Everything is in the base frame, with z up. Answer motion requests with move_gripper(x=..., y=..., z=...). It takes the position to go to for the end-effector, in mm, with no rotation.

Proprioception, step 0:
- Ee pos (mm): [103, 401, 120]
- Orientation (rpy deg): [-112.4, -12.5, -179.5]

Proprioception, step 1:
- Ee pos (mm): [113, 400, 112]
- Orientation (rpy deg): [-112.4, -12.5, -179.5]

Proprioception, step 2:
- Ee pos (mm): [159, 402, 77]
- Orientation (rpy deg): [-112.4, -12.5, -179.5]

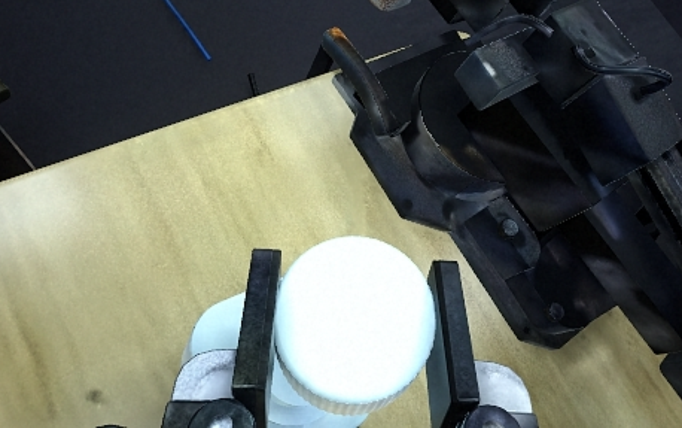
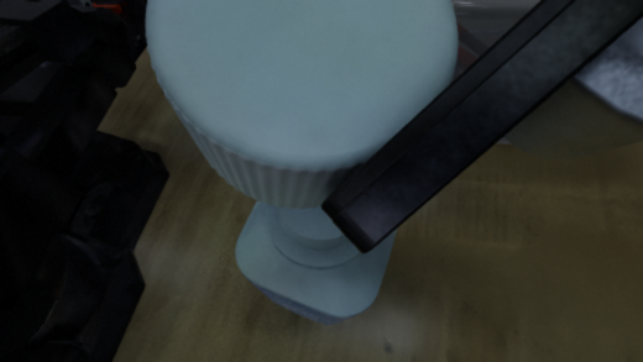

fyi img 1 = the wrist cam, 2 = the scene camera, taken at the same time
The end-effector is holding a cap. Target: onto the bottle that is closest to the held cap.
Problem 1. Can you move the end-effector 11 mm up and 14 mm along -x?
move_gripper(x=145, y=402, z=88)
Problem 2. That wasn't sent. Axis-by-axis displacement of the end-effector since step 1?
[46, 2, -35]
